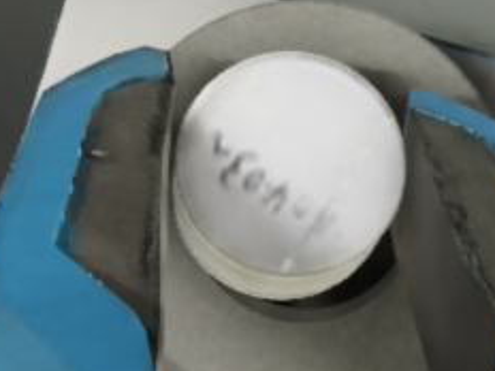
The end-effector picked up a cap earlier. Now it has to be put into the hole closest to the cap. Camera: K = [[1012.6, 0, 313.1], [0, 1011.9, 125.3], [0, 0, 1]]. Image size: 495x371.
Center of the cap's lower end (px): (281, 190)
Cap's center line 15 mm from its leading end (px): (287, 172)
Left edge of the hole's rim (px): (186, 206)
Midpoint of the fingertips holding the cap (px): (287, 123)
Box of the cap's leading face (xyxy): [172, 87, 387, 299]
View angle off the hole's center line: 6 deg
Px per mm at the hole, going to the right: 5.1
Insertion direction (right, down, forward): [0.04, -0.01, 1.00]
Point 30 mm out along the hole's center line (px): (294, 223)
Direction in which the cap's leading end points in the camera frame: [-0.10, 0.28, 0.96]
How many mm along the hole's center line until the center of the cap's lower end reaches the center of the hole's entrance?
Unclear when looking along the axis: about 0 to 15 mm. A look from the side would settle it.
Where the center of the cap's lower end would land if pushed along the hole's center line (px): (284, 187)
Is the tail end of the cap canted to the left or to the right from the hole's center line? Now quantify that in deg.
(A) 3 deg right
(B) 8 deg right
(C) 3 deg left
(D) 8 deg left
B
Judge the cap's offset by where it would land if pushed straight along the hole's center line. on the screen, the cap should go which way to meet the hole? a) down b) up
a
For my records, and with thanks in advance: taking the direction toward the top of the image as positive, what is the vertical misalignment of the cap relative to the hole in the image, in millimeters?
+3.8 mm
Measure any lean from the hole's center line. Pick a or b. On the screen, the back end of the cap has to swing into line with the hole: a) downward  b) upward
a
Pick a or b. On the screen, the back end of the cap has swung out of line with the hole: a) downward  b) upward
b
